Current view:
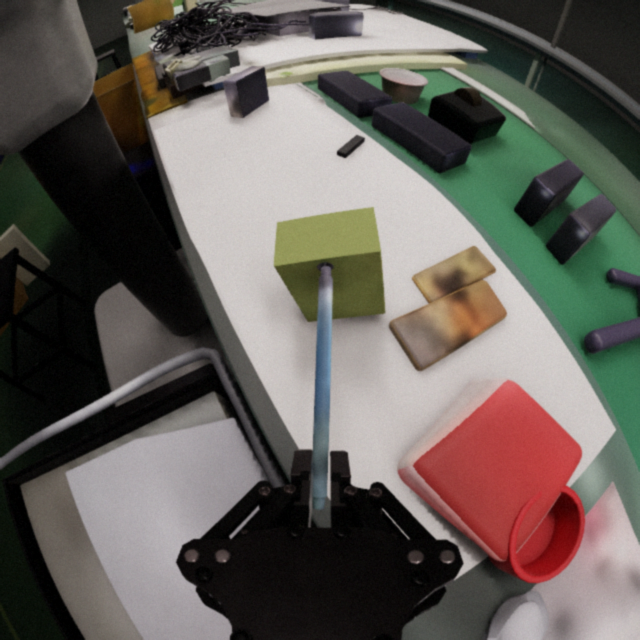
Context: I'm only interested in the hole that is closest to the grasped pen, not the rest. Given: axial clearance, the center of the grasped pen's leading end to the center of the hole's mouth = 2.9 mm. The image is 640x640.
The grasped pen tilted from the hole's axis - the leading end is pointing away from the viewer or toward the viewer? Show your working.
If it were straight, the grasped pen would be seen about 56° from end-on
It's seen about 61° from end-on
Its rear end leans 61 - 56 = 5° away from the viewer, so its leading end points toward the viewer
Answer: toward
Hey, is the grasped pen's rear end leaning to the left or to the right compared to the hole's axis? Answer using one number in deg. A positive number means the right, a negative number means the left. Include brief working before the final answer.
Leading end at (326, 268)
50 mm back along its center line: (323, 352)
If it were straight, that would be at (328, 349)
The difference has a component of 5.3 px to the left
At about 1.92 px/mm, that's 5.3 / 1.92 = 2.8 mm
Its rear end leans asin(2.8 / 50) = 3° that way, so its leading end points to the right
Answer: -3
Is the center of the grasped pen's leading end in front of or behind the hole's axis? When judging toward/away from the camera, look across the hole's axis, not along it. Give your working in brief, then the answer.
Leading end at (326, 268), hole at (325, 267)
Gap along the axis ≈ 2.9 mm
Pushed straight in, it lands at (326, 264)
Its miss has a component of 2.6 px toward the viewer
Scale that way ≈ 0.96 px/mm
Offset = 2.6 / 0.96 = 2.7 mm
Answer: in front
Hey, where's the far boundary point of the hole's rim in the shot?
(325, 271)
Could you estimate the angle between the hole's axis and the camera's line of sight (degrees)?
55°
